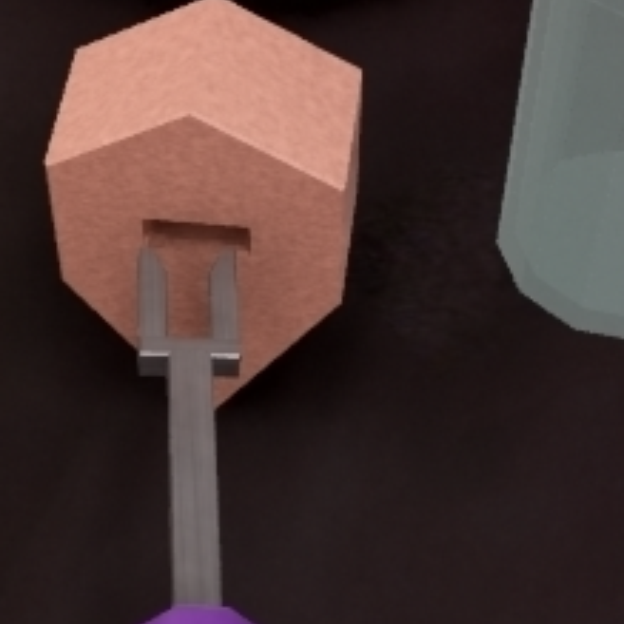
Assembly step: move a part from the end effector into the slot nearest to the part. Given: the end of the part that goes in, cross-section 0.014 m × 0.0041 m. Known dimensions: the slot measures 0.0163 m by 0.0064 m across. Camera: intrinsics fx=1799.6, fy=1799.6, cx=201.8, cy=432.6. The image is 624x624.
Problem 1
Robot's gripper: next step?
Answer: Tilt the part's back end 9° to the left and 8° further from the camera, pivoting on its leading end. Turn it 6° anticlockwise, as seen from its back end. Move the part 0.8 mm to the right and 3.4 mm further from the camera. Then push it straight in.
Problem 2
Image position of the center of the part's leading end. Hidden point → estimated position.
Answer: (186, 258)
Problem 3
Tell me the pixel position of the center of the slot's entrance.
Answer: (196, 237)
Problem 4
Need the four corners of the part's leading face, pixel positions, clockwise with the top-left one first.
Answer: (138, 245), (235, 249), (233, 270), (137, 267)
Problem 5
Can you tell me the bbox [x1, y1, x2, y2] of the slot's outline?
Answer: [141, 218, 250, 256]
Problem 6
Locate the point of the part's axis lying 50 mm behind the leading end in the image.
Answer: (193, 522)
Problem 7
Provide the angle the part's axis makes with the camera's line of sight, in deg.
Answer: 42°
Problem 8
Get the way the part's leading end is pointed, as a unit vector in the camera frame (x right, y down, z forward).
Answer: [-0.03, -0.73, 0.68]
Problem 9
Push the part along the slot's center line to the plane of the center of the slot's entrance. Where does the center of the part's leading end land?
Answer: (194, 221)
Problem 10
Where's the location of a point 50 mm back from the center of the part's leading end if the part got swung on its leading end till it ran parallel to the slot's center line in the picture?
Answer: (126, 544)
